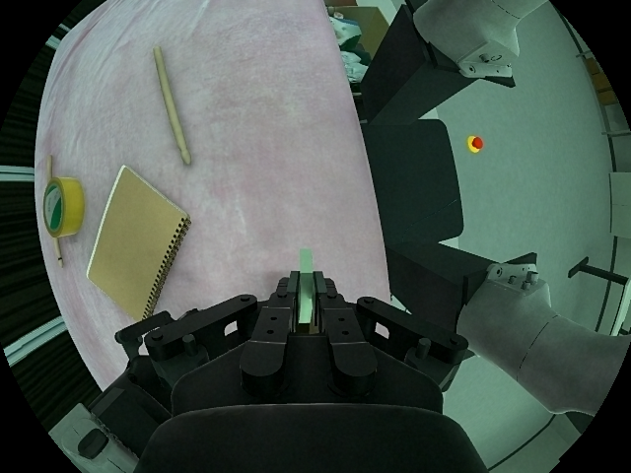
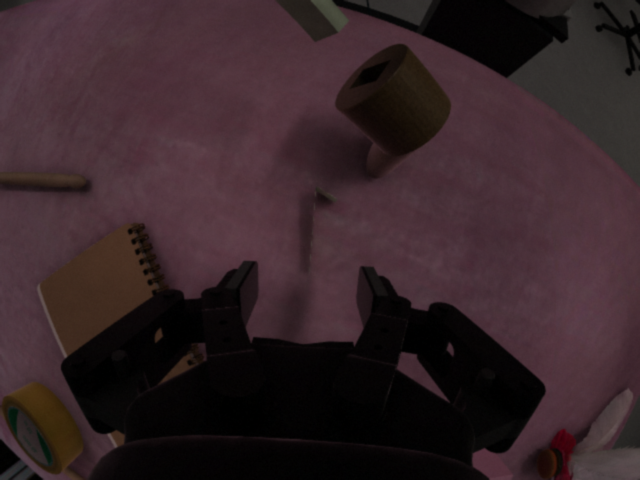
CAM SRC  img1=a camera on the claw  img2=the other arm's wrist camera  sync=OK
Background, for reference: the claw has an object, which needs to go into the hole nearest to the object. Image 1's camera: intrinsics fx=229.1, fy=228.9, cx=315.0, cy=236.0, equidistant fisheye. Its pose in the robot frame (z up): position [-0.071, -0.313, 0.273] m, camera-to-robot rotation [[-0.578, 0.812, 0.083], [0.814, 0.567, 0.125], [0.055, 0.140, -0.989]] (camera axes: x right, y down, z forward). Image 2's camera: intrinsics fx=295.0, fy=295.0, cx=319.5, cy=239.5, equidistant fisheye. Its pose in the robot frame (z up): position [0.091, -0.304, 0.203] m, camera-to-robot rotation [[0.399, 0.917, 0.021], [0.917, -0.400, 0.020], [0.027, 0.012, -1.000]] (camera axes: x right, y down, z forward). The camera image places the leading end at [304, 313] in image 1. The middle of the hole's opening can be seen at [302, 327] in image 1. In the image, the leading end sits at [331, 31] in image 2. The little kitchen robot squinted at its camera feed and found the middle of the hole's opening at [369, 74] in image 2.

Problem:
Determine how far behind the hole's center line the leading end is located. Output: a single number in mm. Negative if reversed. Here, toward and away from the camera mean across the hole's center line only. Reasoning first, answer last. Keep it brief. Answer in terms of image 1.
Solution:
Image 1: leading end at [304, 313], hole at [302, 327]
Image 2: leading end at [331, 31], hole at [369, 74]
Let g be the gap along the axis, d the offset away from image 1's camera, and s the offset to the right in image 1
s ≈ 1.7 mm
In image 1 it looks 12.5 mm out along the axis: 0.51 g + 0.86 d - 0.01 s = 12.5
In image 2 it looks 27.5 mm out along the axis: 0.96 g + 0.25 d + 0.16 s = 27.5
Solving: g = 29.1 mm, d = -2.7 mm
So: -2.7
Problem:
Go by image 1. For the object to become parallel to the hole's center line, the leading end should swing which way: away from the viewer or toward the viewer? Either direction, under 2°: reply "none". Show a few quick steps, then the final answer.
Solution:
If it were straight, the object would be seen about 34° from end-on
It's seen about 25° from end-on
Its rear end leans 34 - 25 = 9° toward the viewer, so its leading end points away from the viewer
So: Toward
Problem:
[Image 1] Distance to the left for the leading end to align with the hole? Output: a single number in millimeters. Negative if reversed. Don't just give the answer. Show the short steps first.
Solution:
Leading end at [304, 313], hole at [302, 327]
Gap along the axis ≈ 29.2 mm
Pushed straight in, it lands at [303, 329]
Its miss has a component of 1.7 px to the right
Scale that way ≈ 1.01 px/mm
Offset = 1.7 / 1.01 = 1.7 mm
So: 1.7
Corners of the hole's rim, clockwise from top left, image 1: [294, 317], [309, 316], [310, 337], [294, 337]
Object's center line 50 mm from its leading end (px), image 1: [305, 283]
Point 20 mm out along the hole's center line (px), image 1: [302, 316]
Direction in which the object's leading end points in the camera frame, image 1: [-0.06, 0.70, 0.71]
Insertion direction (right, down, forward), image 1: [-0.04, 0.80, 0.60]
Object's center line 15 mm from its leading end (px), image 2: [310, 9]
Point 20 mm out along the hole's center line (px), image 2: [341, 47]
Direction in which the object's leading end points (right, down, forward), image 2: [0.65, 0.42, 0.63]
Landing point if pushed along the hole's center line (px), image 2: [373, 71]
